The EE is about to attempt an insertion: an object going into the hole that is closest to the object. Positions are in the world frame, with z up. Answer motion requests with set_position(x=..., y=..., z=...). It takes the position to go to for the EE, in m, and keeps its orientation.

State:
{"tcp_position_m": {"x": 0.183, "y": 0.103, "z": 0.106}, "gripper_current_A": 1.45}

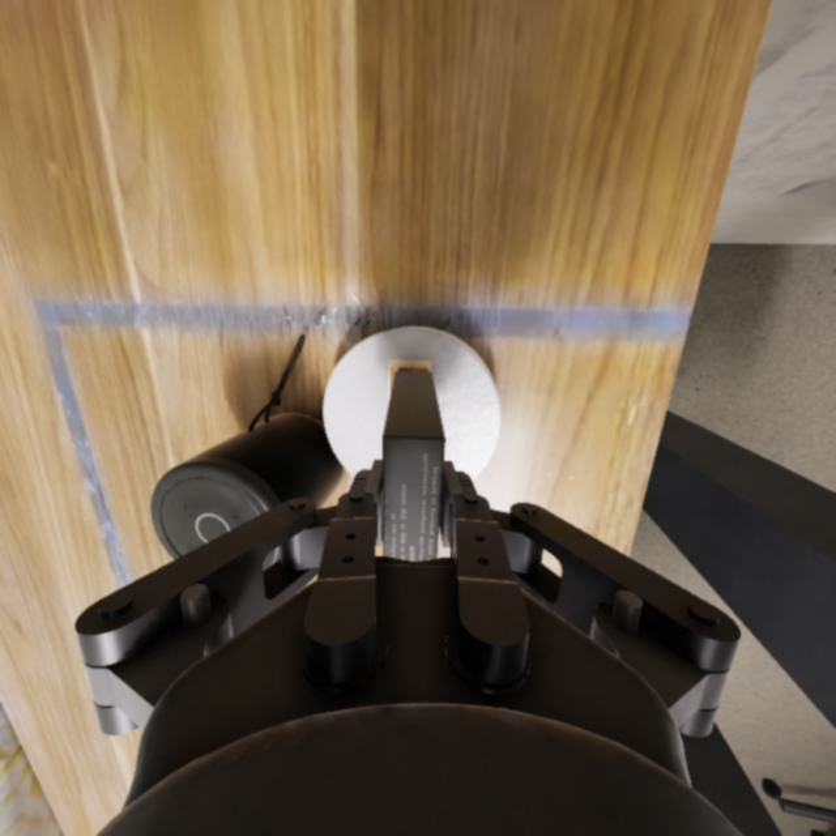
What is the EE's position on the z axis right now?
0.106 m

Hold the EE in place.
set_position(x=0.183, y=0.103, z=0.106)
